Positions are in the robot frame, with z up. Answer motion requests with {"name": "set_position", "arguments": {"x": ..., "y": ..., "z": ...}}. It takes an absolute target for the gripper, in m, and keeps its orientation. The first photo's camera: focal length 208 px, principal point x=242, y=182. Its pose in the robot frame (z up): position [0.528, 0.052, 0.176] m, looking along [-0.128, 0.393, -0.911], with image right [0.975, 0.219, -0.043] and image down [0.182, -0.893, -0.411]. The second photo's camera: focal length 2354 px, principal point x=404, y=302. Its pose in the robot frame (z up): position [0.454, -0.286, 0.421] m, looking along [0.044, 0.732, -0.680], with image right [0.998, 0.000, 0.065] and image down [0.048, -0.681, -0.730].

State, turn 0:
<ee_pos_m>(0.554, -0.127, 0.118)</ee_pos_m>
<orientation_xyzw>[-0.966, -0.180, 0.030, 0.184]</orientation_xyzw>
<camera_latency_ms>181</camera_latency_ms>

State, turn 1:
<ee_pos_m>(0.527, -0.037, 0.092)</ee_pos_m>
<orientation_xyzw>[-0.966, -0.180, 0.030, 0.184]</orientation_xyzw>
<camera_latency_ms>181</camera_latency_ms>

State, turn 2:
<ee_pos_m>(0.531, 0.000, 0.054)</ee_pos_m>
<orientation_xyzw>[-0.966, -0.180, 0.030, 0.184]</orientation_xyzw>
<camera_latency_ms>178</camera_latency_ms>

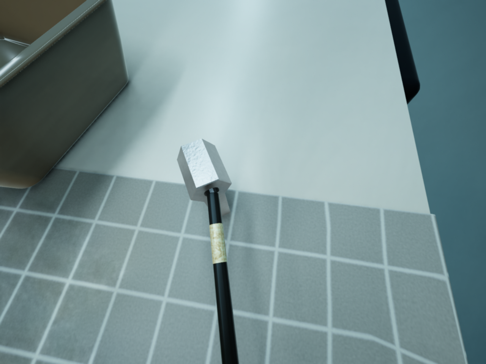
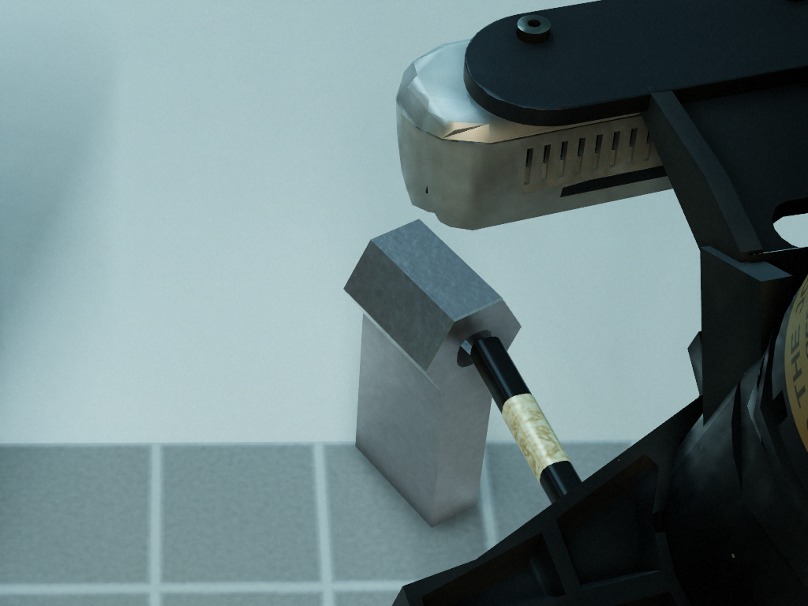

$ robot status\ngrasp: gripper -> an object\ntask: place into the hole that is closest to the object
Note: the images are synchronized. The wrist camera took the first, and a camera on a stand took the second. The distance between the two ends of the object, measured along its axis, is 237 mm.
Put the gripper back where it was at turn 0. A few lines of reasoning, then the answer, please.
Now at (0.531, 0.000, 0.054)
Move by (0.023, -0.127, 0.064)
x: 0.531 + 0.023 = 0.554
y: 0.000 - 0.127 = -0.127
z: 0.054 + 0.064 = 0.118
Answer: {"name": "set_position", "arguments": {"x": 0.554, "y": -0.127, "z": 0.118}}
